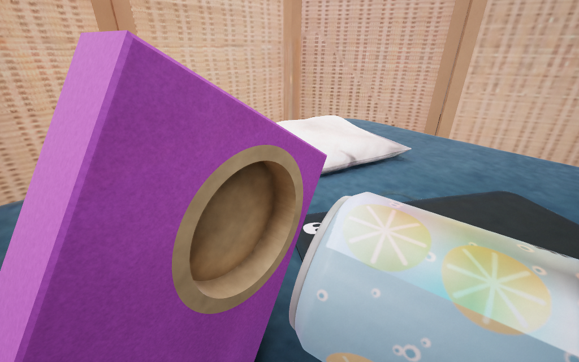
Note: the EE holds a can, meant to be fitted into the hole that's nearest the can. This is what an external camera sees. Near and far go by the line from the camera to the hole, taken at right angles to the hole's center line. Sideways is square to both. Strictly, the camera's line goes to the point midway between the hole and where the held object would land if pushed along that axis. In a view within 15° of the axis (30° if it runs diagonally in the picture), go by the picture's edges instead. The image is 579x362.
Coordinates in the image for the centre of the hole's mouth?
(252, 230)
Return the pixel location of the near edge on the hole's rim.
(204, 205)
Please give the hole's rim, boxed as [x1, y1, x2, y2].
[189, 160, 295, 298]
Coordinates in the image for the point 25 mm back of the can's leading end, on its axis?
(393, 292)
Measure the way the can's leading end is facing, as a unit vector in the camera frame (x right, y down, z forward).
[-0.85, -0.31, 0.42]
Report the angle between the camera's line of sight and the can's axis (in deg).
78
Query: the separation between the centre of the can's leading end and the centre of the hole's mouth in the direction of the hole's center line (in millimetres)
34
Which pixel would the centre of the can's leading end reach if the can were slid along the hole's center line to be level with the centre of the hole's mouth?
(254, 223)
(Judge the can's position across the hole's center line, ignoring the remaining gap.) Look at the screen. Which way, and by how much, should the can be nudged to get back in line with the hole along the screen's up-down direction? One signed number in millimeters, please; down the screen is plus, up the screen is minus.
+3 mm
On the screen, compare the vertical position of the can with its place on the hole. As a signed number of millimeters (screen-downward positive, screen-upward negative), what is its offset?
-3 mm
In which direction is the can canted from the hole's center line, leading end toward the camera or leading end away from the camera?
toward
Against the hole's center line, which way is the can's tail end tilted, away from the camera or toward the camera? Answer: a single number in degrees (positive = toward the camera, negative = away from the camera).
-8
